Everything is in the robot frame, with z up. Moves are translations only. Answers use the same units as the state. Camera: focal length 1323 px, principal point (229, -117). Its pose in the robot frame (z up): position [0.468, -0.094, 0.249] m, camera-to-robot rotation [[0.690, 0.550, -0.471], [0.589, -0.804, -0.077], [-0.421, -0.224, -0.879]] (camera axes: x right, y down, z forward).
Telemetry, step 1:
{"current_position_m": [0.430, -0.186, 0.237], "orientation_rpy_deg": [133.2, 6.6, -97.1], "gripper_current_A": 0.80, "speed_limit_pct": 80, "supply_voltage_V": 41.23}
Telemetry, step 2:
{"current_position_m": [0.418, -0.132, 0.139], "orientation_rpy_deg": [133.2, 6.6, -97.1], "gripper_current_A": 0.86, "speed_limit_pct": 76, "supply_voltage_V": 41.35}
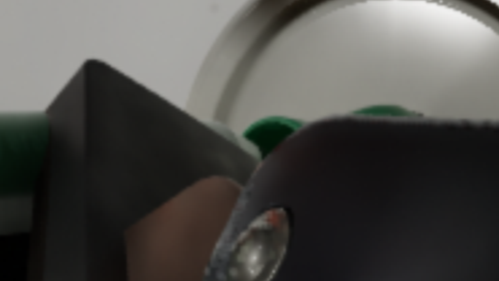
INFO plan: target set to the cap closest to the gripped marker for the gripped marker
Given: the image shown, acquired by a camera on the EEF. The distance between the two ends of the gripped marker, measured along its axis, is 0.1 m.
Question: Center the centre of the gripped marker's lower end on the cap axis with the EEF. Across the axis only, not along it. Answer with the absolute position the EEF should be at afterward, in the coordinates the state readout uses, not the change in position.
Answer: [0.418, -0.133, 0.139]
